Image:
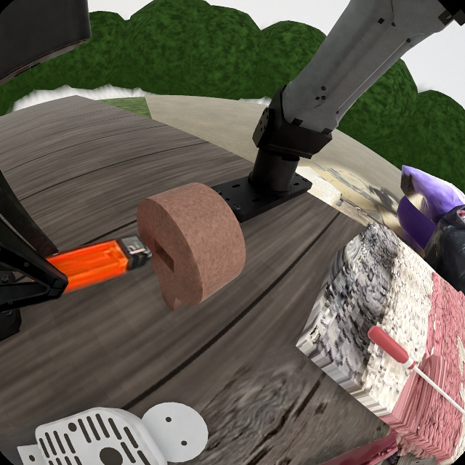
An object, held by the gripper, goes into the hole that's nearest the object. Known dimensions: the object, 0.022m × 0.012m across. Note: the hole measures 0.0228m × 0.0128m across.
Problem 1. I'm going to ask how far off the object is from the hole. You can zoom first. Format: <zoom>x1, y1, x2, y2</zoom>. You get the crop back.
<zoom>40, 190, 220, 370</zoom>
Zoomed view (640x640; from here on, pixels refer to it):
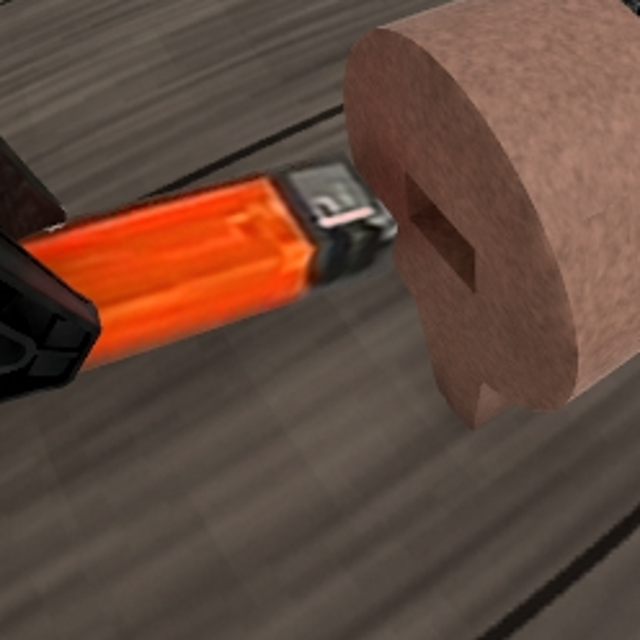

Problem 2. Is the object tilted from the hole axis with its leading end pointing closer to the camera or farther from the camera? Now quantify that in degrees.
farther, 10 deg

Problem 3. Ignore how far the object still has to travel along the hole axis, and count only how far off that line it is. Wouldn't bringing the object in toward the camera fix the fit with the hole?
Yes

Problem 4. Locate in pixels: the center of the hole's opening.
[439, 232]

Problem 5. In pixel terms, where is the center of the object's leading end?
[365, 209]

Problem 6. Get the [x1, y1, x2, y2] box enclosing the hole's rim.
[404, 169, 476, 295]

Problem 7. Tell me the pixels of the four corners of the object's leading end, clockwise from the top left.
[343, 150], [397, 223], [389, 270], [337, 197]

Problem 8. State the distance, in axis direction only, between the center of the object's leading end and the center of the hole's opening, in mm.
7 mm

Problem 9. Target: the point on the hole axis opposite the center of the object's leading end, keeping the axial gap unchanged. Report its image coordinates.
[406, 249]

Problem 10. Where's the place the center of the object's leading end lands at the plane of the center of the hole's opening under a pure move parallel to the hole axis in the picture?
[395, 195]

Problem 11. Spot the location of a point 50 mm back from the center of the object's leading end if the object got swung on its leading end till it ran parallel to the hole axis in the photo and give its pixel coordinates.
[132, 327]
